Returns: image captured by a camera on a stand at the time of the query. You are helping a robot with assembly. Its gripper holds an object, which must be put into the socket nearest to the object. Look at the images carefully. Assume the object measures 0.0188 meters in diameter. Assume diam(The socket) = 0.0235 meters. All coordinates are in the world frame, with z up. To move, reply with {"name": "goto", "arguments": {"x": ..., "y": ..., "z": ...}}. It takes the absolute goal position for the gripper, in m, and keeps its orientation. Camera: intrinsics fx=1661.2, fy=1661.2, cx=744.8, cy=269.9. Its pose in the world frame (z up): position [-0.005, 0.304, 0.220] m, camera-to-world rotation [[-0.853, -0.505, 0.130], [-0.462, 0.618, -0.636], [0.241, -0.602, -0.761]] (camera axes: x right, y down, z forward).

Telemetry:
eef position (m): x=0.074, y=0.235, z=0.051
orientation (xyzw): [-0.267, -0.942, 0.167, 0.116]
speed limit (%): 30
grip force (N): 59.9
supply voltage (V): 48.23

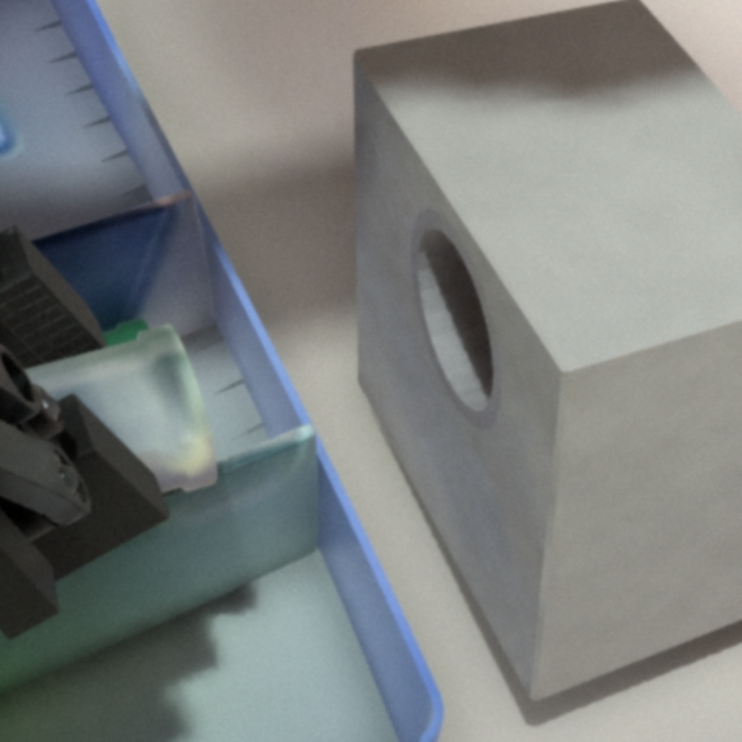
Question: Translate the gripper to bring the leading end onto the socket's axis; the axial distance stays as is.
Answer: {"name": "goto", "arguments": {"x": 0.076, "y": 0.233, "z": 0.049}}
